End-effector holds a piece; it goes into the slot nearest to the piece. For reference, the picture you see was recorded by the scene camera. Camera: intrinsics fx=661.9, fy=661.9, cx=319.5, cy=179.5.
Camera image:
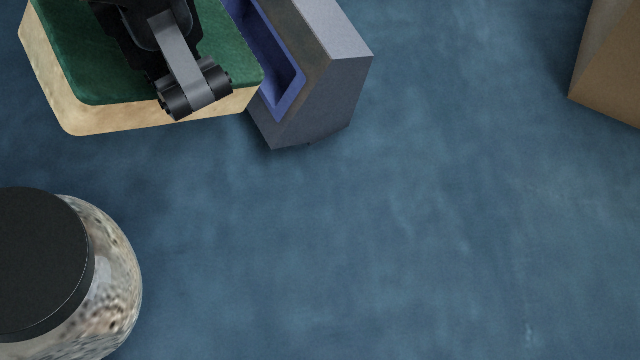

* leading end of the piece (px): (230, 49)
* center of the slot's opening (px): (255, 45)
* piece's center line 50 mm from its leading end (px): (156, 53)
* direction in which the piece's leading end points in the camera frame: [0.71, -0.18, 0.68]
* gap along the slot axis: 14.6 mm
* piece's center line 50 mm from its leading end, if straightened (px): (154, 54)
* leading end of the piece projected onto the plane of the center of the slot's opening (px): (250, 48)

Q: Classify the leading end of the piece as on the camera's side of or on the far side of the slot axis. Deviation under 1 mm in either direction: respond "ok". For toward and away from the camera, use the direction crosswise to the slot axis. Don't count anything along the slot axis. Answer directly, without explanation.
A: far side

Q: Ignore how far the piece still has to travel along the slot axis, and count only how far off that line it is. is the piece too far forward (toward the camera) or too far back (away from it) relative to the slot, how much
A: too far back, 5.2 mm

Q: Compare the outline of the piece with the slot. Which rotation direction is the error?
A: Clockwise

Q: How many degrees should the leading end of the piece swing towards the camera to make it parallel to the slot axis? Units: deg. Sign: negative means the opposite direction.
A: 3

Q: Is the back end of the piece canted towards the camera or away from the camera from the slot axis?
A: towards
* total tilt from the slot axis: 3°
